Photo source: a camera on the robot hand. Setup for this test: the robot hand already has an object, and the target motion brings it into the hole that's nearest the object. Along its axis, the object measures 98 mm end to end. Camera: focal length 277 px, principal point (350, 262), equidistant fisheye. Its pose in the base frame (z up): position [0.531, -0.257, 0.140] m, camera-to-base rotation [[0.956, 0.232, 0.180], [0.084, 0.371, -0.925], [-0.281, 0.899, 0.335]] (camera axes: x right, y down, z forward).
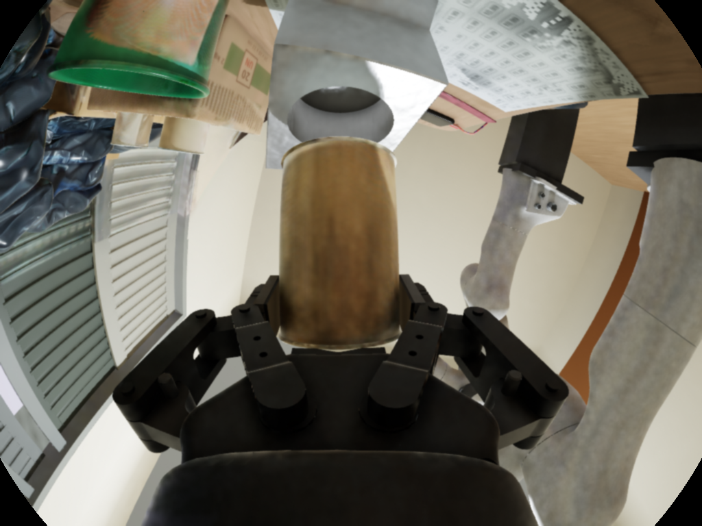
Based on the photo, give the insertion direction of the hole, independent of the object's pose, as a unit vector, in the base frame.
[-0.21, -0.54, -0.81]

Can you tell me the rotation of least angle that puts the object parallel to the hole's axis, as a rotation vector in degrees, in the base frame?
[-7, -1, 2]

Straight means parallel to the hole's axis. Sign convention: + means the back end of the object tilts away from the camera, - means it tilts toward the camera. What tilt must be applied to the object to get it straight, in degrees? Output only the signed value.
-8

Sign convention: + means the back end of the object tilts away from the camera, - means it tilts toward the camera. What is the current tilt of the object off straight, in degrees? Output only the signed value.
+8

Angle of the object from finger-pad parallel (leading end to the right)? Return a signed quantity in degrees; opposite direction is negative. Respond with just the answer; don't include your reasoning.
-1

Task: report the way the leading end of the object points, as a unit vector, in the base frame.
[-0.24, -0.43, -0.87]
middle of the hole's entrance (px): (340, 123)
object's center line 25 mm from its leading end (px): (339, 203)
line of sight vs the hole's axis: 50 degrees
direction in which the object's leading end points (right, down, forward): [-0.02, -1.00, 0.06]
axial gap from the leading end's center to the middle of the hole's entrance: 30.3 mm
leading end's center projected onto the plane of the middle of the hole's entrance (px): (339, 123)
